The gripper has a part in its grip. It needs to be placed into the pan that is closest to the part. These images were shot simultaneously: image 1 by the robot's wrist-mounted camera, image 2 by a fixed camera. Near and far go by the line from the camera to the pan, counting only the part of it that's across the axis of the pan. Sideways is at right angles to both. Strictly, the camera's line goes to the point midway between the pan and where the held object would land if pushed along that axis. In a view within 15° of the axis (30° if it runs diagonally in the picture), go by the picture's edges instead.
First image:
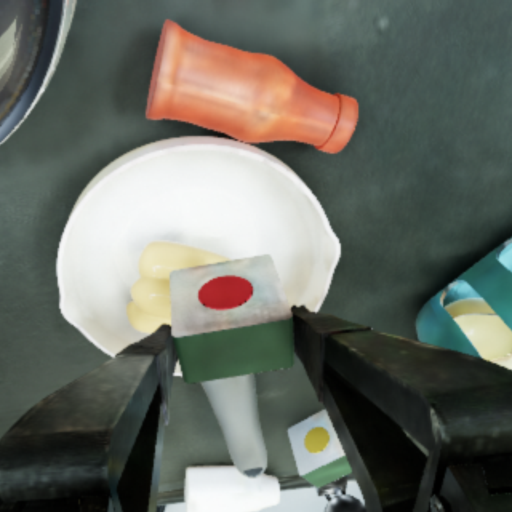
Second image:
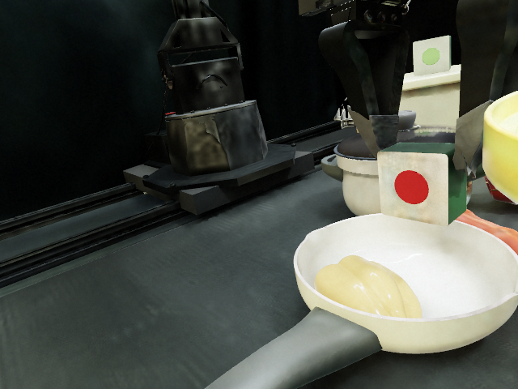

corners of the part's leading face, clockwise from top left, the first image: (169, 270), (270, 253), (273, 299), (180, 314)
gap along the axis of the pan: 22.5 mm

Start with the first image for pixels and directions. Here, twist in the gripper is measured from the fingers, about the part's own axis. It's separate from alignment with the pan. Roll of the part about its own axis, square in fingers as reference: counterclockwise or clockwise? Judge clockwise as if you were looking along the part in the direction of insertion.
counterclockwise
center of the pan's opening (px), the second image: (395, 254)
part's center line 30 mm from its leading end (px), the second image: (420, 160)
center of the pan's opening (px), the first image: (197, 281)

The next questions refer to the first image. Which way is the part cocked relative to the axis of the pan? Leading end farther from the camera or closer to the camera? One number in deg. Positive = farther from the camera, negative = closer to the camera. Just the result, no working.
0.3

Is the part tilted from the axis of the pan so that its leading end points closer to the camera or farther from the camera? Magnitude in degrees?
farther, 0.3°
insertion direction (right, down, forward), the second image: [0.17, 0.94, 0.31]
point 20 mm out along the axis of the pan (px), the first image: (201, 310)
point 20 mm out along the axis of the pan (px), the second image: (393, 222)

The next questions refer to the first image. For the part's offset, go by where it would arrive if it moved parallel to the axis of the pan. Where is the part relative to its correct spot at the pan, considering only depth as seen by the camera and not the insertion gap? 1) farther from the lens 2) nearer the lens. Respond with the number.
2

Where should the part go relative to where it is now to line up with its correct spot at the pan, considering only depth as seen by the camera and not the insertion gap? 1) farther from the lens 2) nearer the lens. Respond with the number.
1
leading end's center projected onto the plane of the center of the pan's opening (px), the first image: (216, 253)
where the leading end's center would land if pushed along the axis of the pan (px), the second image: (422, 250)
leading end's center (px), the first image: (223, 285)
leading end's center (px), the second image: (422, 213)

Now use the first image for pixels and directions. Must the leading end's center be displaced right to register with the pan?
no

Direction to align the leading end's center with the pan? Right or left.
left
